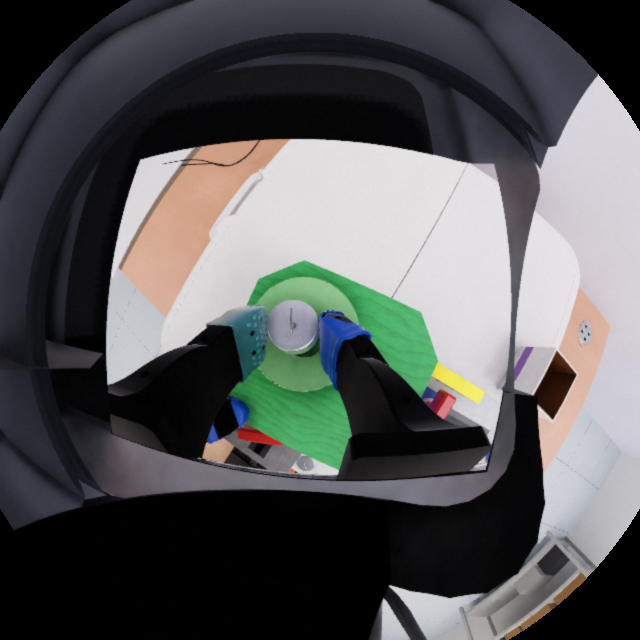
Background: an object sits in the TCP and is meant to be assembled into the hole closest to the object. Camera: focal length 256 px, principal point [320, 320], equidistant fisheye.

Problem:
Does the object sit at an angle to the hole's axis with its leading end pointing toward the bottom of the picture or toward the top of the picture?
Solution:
down
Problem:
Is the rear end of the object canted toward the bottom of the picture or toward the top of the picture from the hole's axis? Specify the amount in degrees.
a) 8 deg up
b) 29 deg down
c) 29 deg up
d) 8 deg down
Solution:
a
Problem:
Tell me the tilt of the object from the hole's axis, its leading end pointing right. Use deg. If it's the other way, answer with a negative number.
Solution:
-9
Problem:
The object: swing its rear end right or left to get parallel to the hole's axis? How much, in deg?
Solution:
left, 9 deg
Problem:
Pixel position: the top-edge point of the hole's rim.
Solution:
[300, 309]
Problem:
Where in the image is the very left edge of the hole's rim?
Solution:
[276, 333]
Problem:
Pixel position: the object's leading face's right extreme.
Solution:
[319, 331]
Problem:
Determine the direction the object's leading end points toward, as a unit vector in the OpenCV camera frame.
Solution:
[-0.01, 0.22, 0.98]
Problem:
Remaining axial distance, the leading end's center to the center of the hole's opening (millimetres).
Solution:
Hard to tell when looking along the axis: roughly 12 to 28 mm. A look from the side would settle it.
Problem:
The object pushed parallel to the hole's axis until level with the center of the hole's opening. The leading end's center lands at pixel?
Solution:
[302, 331]
